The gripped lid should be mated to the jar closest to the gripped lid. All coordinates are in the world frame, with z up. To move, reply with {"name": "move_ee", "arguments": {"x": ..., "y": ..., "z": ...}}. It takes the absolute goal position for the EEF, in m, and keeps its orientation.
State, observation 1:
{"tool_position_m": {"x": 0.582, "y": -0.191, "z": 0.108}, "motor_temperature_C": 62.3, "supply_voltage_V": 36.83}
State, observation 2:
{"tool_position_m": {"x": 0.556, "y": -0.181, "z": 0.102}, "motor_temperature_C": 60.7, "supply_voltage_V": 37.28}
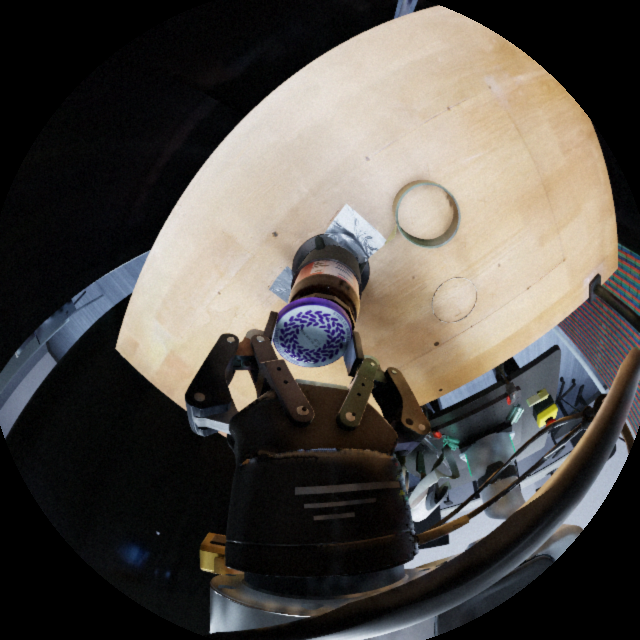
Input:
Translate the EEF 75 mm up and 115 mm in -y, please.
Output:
{"name": "move_ee", "arguments": {"x": 0.556, "y": -0.296, "z": 0.177}}
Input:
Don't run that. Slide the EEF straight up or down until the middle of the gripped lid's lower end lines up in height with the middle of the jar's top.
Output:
{"name": "move_ee", "arguments": {"x": 0.556, "y": -0.181, "z": 0.094}}
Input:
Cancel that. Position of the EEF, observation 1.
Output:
{"x": 0.582, "y": -0.191, "z": 0.108}
